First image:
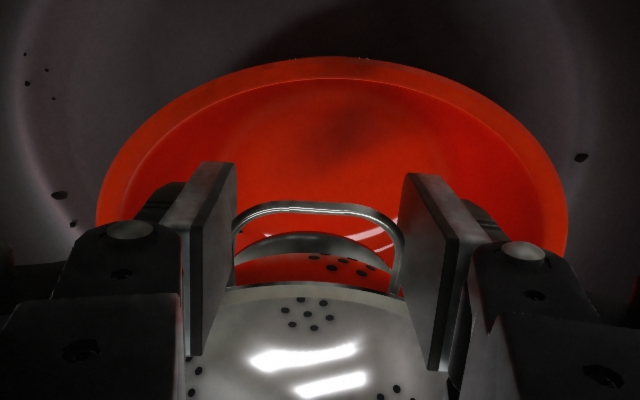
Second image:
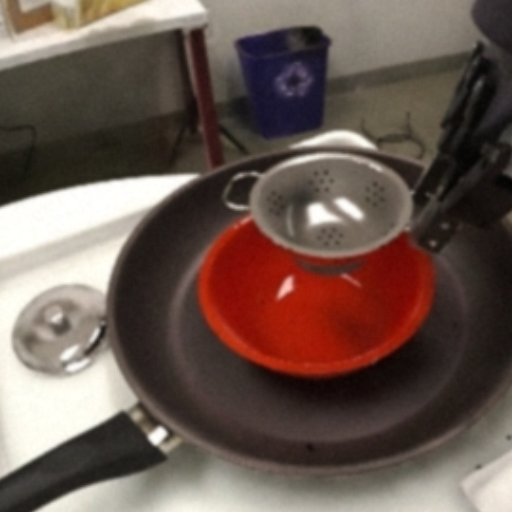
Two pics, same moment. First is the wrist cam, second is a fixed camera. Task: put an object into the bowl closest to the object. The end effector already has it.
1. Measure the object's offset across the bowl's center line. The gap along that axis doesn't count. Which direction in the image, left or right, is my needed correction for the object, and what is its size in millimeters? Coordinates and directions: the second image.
Left, 10 mm
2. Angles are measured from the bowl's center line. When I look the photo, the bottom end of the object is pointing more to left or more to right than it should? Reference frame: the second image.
left
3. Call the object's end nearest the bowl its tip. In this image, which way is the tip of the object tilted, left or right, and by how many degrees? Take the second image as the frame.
Left, 2 degrees
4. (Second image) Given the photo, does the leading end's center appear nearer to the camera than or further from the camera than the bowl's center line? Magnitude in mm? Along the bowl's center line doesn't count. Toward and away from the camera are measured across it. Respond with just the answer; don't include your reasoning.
further, 6 mm
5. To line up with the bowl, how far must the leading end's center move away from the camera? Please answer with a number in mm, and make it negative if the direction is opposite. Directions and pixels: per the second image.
-6
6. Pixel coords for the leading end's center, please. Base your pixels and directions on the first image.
(308, 296)
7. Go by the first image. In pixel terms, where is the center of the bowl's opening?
(330, 269)
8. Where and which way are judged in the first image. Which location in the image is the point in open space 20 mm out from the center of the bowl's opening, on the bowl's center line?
(330, 315)
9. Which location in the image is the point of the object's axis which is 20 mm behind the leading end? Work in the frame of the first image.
(306, 350)
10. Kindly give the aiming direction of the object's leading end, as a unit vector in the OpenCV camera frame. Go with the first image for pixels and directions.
[0.01, -0.63, 0.78]
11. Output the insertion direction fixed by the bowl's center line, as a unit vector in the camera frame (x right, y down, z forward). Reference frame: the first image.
[0.01, -0.65, 0.76]
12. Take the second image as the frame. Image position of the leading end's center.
(330, 244)
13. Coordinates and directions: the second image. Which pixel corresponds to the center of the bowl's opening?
(316, 271)
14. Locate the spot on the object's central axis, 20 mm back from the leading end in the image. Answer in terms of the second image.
(330, 222)
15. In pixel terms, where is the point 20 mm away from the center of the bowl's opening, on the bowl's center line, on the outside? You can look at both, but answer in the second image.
(314, 250)
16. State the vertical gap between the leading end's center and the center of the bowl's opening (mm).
20 mm
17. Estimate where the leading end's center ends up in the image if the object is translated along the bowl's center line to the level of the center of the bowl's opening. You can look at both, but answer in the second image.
(330, 264)
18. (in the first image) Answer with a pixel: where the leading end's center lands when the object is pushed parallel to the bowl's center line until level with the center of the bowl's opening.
(309, 251)
